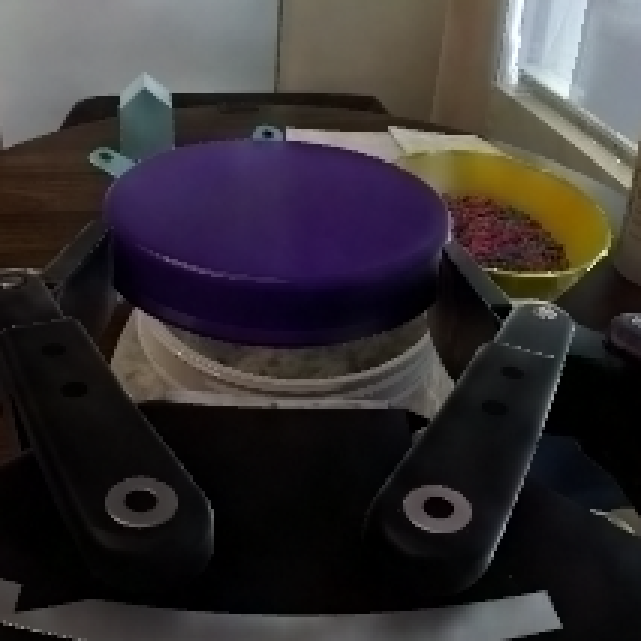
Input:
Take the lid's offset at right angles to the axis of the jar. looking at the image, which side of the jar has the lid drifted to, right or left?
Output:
left

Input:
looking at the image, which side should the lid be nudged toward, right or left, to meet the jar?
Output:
right

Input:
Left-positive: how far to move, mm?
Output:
-6 mm

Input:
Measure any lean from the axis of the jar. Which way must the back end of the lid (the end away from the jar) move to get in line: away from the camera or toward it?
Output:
Toward it
